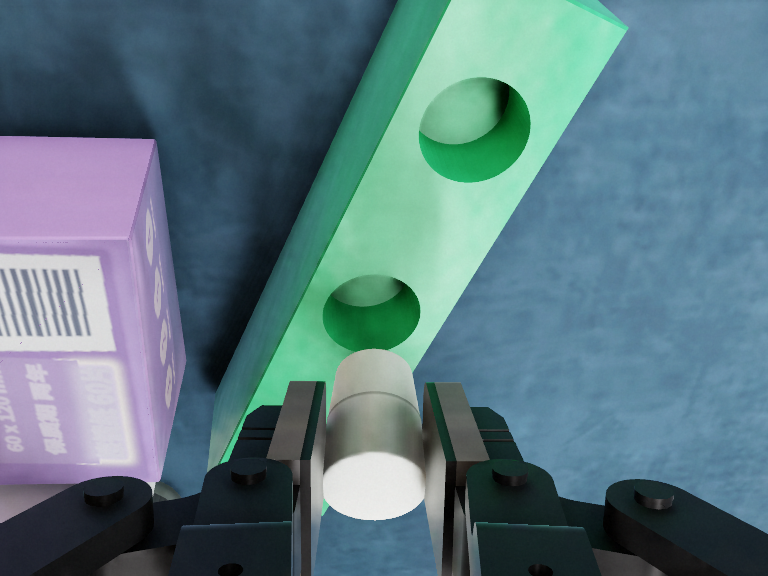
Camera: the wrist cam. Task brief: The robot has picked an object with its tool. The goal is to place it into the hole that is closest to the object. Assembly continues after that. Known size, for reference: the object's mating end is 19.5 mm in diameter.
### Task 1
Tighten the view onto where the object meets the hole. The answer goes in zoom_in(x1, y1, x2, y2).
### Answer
zoom_in(110, 120, 470, 480)
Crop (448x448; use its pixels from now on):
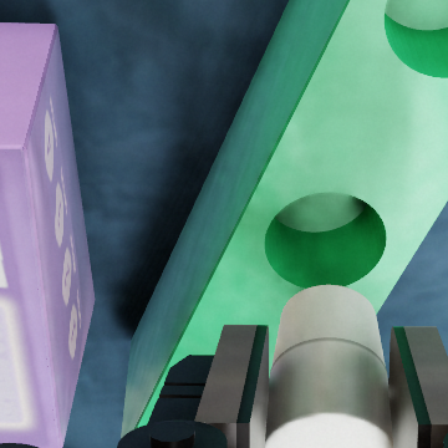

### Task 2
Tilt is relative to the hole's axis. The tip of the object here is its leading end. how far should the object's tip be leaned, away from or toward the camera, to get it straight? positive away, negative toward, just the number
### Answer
+2°

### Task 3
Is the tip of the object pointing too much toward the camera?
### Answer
Yes

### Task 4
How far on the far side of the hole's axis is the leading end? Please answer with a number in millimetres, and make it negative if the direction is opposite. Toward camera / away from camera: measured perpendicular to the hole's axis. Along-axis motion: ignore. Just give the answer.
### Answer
8.0

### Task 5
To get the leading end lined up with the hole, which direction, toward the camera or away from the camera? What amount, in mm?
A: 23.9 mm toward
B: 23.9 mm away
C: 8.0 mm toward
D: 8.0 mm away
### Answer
C

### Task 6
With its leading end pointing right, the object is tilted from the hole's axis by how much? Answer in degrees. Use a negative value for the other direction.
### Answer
5

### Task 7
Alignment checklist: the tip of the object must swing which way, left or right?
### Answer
left

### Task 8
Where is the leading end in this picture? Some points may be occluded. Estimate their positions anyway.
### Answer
[328, 318]

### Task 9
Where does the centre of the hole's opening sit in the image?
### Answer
[325, 242]

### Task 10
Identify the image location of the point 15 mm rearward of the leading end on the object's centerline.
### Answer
[328, 383]

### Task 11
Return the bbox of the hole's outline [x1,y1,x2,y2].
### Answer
[264, 192, 386, 289]

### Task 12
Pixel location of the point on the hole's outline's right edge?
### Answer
[386, 234]

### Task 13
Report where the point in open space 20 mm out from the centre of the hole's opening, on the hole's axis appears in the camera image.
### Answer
[336, 317]

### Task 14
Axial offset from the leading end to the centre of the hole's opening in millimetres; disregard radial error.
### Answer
11.2 mm
